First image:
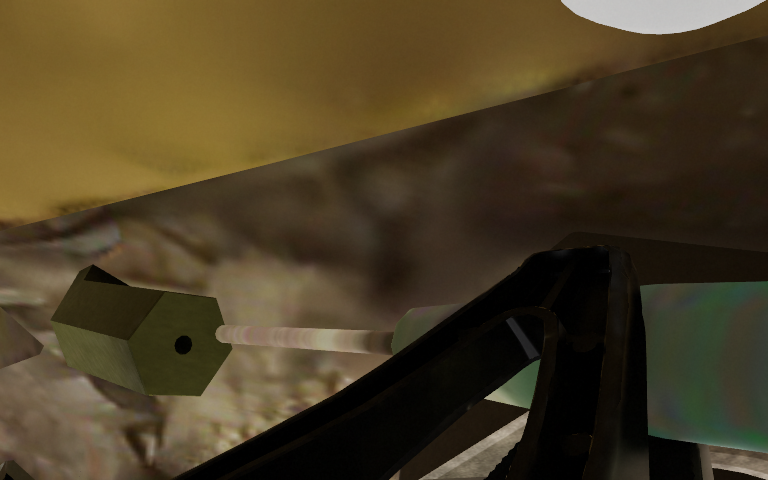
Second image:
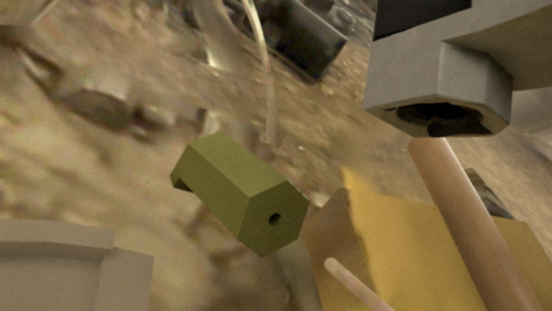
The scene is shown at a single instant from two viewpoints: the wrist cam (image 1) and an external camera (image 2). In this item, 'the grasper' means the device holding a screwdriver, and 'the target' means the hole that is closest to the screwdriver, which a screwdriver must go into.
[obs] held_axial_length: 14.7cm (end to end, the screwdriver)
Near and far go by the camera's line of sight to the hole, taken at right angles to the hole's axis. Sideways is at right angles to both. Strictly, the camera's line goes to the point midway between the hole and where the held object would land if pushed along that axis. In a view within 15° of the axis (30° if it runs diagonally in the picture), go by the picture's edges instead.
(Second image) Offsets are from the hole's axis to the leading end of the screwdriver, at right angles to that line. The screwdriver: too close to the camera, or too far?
Too far
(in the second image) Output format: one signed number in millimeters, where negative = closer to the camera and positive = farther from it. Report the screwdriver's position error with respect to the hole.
6.2
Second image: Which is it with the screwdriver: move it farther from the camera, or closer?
Move it closer to the camera, 6.2 mm.
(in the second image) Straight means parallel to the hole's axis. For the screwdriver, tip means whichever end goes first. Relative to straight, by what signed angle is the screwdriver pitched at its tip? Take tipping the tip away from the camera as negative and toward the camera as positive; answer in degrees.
+5°
